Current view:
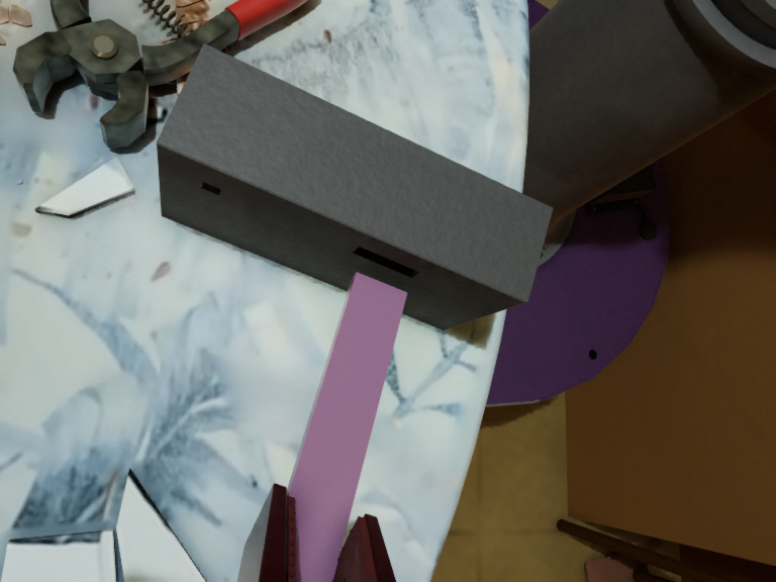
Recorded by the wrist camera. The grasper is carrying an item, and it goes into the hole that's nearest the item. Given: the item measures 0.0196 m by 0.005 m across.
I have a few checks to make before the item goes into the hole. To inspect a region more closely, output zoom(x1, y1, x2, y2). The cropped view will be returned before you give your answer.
zoom(140, 210, 470, 540)
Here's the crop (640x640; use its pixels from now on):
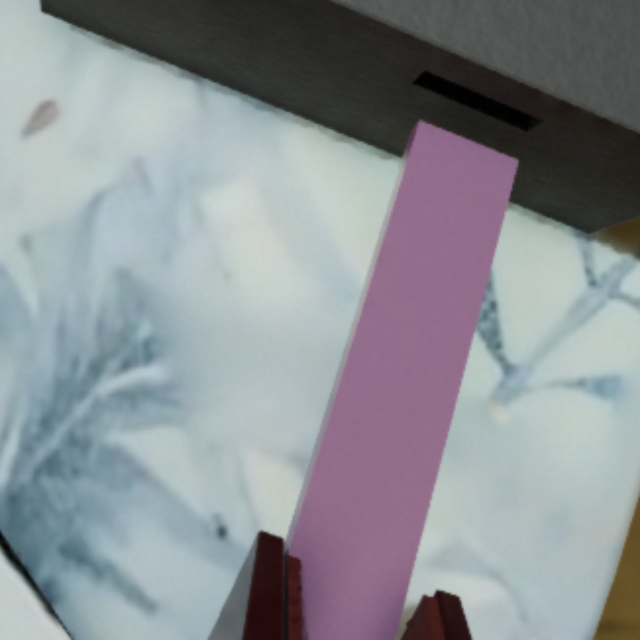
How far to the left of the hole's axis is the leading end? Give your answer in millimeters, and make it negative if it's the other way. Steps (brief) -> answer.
Leading end at (465,145), hole at (477,101)
Gap along the axis ≈ 8.7 mm
Pushed straight in, it lands at (479,102)
Its miss has a component of 2.3 px right
Scale that way ≈ 5.47 px/mm
Offset = 2.3 / 5.47 = 0.4 mm
So: -0.4
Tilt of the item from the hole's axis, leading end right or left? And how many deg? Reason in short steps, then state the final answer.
Leading end at (465,145)
50 mm back along its center line: (390,408)
If it were straight, that would be at (373,412)
The difference has a component of 14.4 px right
At about 6.01 px/mm, that's 14.4 / 6.01 = 2.4 mm
Its back end leans asin(2.4 / 50) = 3° that way, so its leading end points left
So: left, 3°
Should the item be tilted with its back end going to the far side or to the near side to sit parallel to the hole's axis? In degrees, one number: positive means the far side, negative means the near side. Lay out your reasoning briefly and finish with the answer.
If it were straight, the item would be seen about 73° from end-on
It's seen about 63° from end-on
Its back end leans 73 - 63 = 10° to the near side, so its leading end points to the far side
So: 10
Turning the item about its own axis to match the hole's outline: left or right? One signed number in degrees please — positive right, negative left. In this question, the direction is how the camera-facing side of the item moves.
0
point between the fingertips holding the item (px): (332,628)
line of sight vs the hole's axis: 71°
